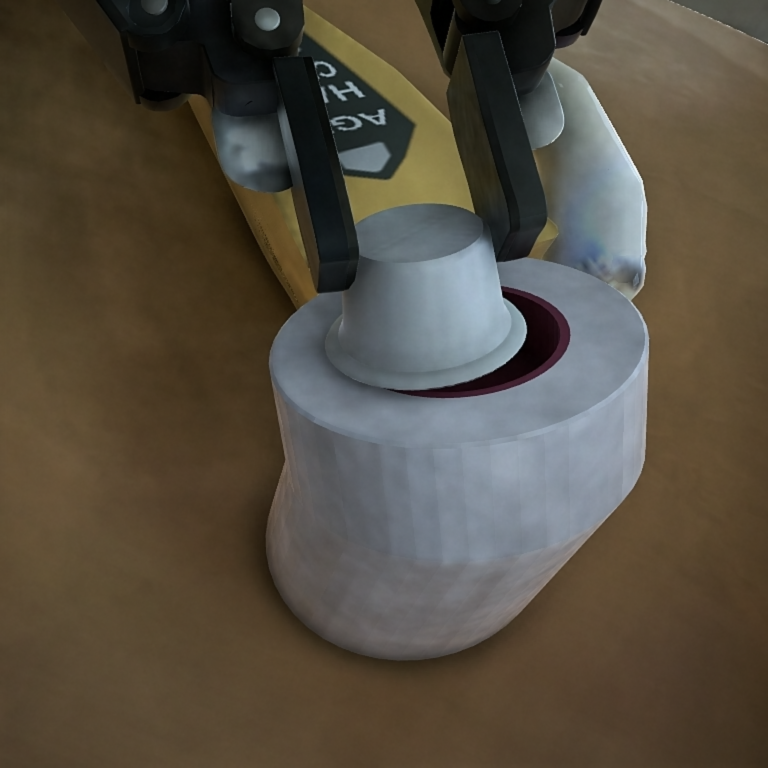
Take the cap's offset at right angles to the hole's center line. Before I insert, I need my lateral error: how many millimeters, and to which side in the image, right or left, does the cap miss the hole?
5.9 mm, left

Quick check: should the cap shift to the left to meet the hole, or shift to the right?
It should shift to the right.
